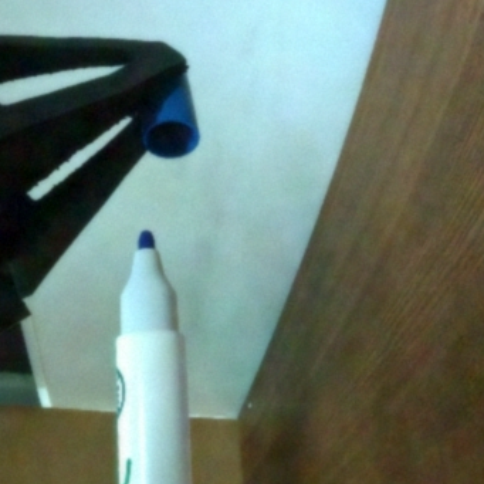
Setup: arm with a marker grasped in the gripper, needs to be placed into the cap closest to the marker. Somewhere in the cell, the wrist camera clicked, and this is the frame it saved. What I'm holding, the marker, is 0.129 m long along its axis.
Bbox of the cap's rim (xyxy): [145, 121, 196, 156]

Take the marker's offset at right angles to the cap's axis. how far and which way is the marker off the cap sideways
8.0 mm left

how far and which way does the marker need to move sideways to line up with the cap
8.0 mm right
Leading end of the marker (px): (145, 230)
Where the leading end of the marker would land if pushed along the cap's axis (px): (142, 151)
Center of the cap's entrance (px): (171, 139)
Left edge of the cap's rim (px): (145, 141)

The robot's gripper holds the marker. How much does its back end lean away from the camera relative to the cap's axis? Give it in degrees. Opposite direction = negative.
7.4

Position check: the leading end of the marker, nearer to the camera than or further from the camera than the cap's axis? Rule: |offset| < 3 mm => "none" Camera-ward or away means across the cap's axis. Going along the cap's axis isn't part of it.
Further
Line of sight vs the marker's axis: 61.0 degrees
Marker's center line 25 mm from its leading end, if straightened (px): (149, 322)
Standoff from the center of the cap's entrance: 28.3 mm
